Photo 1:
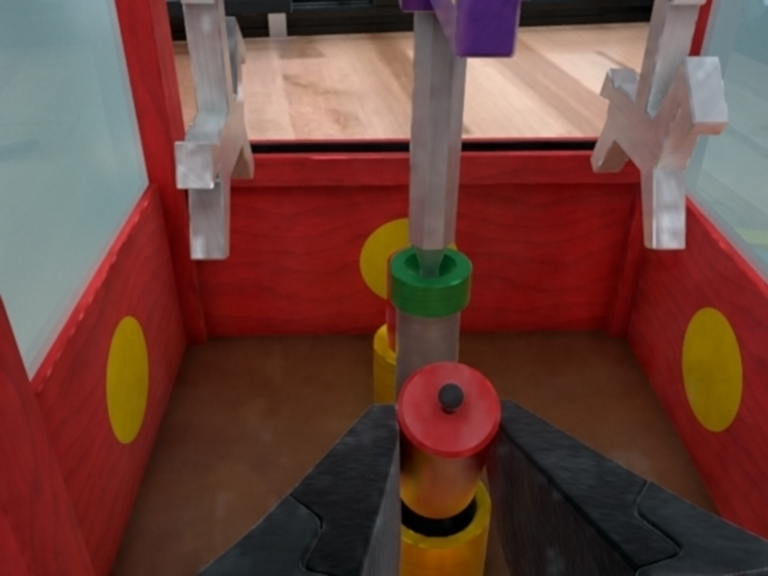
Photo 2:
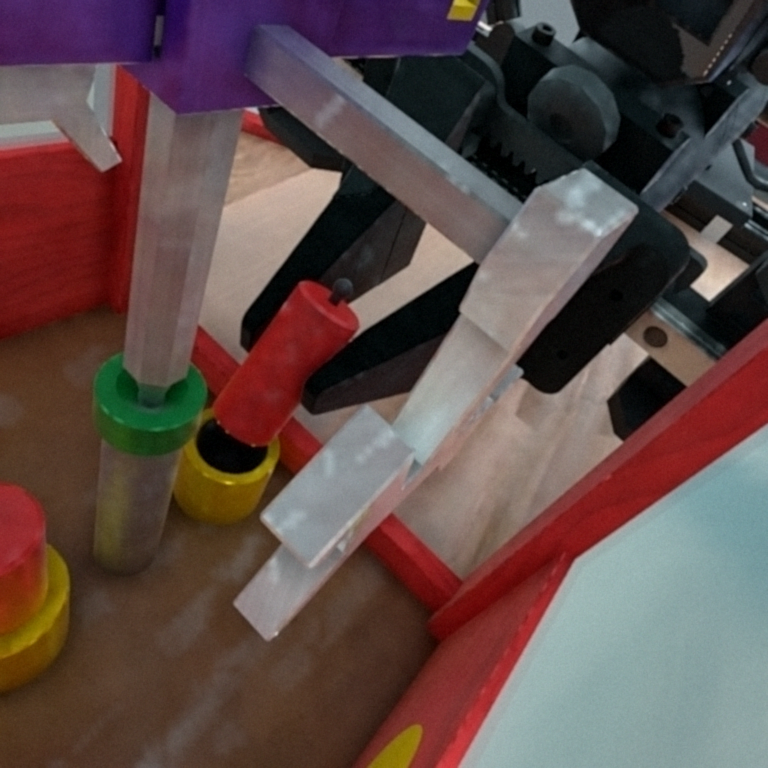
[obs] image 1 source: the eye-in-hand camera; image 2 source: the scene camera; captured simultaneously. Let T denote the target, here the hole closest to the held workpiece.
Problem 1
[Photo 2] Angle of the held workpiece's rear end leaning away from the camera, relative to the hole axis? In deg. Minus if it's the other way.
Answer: 21
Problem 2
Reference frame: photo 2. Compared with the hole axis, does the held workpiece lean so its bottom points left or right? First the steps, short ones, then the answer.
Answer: Bottom at [242, 423]
30 mm back along its center line: [326, 311]
If it were straight, that would be at [278, 320]
The difference has a component of 43.3 px right
At about 5.65 px/mm, that's 43.3 / 5.65 = 7.7 mm
Its rear end leans asin(7.7 / 30) = 15° that way, so its bottom points left
Final answer: left
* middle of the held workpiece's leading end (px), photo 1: [436, 478]
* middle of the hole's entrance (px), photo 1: [434, 500]
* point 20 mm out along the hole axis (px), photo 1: [439, 417]
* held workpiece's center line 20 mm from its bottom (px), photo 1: [443, 437]
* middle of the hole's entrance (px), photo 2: [233, 442]
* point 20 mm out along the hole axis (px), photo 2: [254, 383]
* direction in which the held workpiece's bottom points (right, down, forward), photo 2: [-0.61, 0.73, 0.32]
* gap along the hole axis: 6.4 mm
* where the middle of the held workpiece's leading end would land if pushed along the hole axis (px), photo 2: [235, 441]
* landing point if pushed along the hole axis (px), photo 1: [434, 503]
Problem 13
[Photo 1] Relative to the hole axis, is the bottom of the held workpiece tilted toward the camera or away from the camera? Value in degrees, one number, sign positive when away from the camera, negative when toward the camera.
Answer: 26
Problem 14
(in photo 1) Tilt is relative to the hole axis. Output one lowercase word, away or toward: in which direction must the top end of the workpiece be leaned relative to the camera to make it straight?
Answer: away
